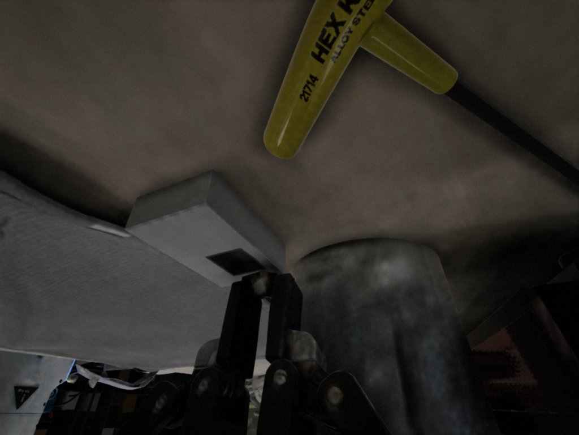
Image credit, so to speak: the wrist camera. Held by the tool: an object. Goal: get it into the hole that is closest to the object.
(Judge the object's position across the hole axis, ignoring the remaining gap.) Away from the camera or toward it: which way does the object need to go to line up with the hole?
toward
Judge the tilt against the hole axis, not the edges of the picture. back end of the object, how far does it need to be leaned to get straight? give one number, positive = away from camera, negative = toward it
-9.2°
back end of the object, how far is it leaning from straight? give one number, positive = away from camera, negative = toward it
+9.2°
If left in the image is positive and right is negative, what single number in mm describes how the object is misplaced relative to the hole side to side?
-16 mm
